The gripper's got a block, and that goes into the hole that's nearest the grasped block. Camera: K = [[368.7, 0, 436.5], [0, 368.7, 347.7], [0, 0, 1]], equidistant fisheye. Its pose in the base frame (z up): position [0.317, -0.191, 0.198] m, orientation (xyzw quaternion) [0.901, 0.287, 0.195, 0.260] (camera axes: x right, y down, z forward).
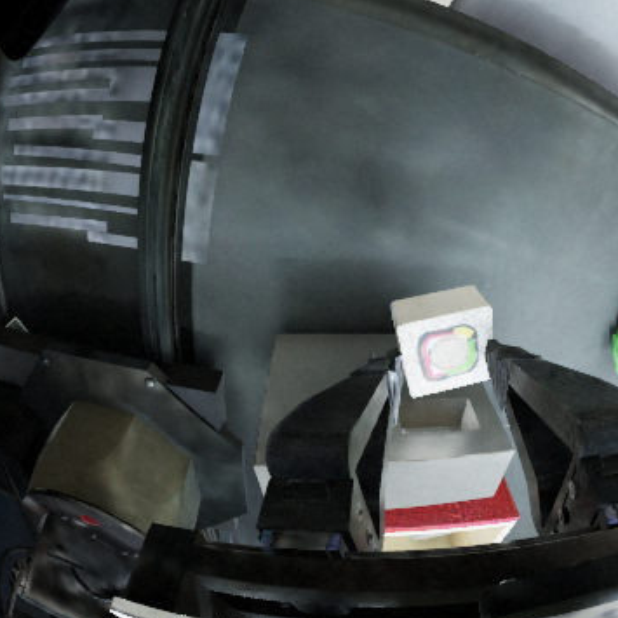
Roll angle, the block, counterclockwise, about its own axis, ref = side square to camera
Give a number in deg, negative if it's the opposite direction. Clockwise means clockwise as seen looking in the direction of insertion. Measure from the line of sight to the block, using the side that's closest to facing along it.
11.0

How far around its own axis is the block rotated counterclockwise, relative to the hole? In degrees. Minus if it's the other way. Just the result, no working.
0.3

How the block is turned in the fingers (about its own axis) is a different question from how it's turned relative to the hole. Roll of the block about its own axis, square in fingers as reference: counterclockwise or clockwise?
counterclockwise

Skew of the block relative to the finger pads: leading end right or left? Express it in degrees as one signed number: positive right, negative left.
4.2

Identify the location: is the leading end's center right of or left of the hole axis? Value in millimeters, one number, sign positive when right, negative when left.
0

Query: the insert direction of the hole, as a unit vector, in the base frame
[0.50, -0.86, 0.00]

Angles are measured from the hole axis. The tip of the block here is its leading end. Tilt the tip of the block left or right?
Left

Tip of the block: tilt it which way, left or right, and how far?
14.4° to the left

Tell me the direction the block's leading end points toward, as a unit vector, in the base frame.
[0.70, -0.71, 0.04]

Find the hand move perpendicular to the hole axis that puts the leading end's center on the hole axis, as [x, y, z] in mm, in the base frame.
[-0.1, -0.1, -0.2]

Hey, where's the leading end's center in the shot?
(447, 374)

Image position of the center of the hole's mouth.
(437, 414)

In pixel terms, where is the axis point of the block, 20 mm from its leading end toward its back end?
(443, 337)

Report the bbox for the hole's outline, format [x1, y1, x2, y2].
[395, 397, 481, 435]

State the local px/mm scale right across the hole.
2.0

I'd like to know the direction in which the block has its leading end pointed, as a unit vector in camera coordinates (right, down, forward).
[0.10, 0.81, 0.57]

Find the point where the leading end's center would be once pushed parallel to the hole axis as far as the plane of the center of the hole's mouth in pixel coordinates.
(438, 415)

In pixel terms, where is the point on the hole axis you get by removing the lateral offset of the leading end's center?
(446, 374)
